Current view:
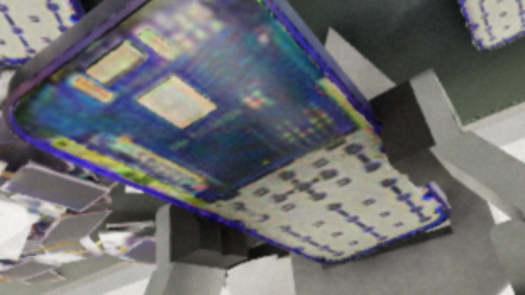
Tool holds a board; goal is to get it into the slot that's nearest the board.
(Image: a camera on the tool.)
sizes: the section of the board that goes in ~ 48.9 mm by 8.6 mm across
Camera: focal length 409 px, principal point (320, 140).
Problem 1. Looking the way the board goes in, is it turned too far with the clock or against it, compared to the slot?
Against it
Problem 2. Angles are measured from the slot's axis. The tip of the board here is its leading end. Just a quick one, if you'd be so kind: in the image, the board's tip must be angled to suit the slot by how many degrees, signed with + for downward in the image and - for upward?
-4°
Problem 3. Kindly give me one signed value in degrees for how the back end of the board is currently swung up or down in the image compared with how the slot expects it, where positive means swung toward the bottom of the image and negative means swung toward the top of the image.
-4°
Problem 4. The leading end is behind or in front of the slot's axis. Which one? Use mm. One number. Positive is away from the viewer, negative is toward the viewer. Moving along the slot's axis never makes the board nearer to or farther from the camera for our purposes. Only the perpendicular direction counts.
-2.8
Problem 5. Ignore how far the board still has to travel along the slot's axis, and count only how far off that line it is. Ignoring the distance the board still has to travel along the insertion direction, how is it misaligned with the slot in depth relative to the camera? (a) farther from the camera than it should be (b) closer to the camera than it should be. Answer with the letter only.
b
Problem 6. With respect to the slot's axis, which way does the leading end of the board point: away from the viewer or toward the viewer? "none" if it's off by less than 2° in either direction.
toward
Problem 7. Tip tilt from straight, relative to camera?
4° toward the camera.
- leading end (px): (388, 234)
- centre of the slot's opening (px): (380, 239)
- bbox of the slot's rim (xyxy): [318, 205, 453, 270]
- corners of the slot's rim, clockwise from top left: (318, 245), (444, 205), (453, 233), (322, 270)
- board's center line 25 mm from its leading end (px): (357, 213)
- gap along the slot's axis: 1.8 mm
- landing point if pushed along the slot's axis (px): (390, 235)
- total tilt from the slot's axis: 6°
